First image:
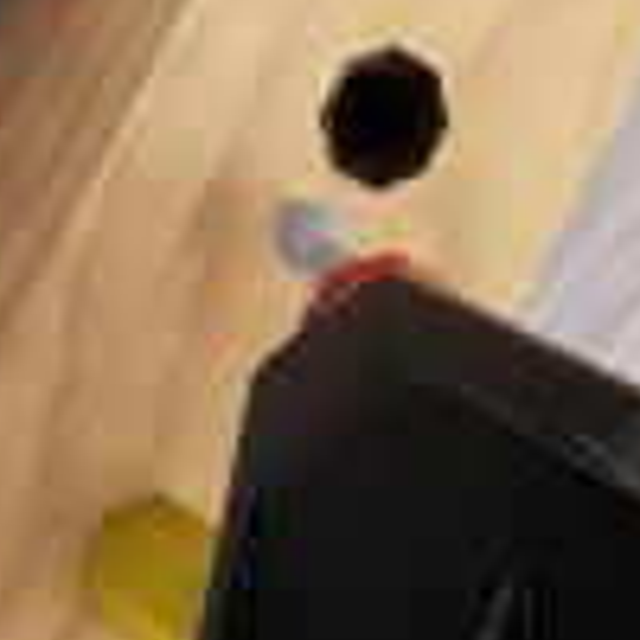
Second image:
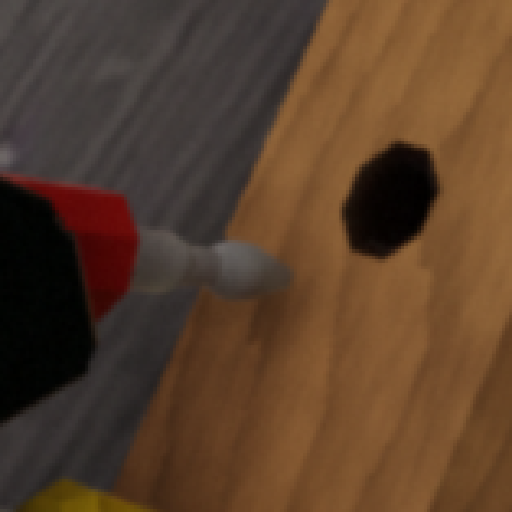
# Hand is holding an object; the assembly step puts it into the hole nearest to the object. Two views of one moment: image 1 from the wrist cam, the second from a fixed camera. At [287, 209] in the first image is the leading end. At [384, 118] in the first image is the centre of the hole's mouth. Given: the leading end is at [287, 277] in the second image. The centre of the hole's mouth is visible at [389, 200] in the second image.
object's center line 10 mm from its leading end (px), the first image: [337, 275]
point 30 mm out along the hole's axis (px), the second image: [96, 42]
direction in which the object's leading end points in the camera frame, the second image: [0.60, 0.14, 0.79]
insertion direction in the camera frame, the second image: [0.51, 0.37, 0.78]
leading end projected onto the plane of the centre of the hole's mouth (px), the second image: [308, 287]
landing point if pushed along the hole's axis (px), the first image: [271, 201]

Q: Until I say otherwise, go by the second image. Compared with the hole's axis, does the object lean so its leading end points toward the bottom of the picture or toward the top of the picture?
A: up

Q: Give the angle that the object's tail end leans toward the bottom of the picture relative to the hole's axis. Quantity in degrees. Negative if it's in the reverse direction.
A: 14

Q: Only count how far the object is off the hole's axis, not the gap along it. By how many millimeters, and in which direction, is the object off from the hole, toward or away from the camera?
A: 3.5 mm away from the camera

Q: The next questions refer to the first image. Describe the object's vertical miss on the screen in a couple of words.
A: Too far down
